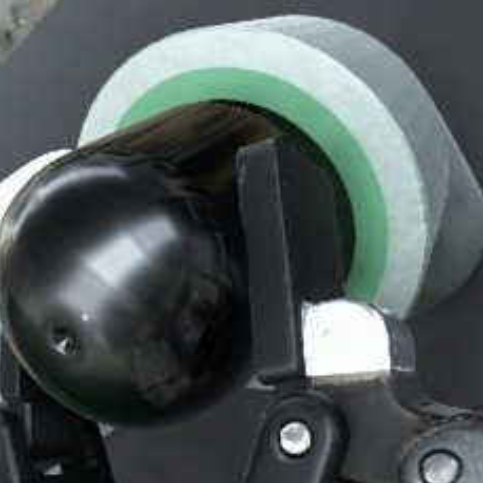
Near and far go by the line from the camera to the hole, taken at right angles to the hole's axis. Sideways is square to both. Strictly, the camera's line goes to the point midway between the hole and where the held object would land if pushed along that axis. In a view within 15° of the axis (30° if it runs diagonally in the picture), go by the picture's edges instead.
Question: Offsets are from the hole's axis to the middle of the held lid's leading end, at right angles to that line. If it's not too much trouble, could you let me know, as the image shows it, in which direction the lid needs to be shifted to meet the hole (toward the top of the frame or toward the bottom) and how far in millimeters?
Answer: Toward the bottom of the frame, 3.1 mm
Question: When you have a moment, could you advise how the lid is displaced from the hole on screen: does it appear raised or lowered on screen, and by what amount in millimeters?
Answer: Raised, 3.1 mm
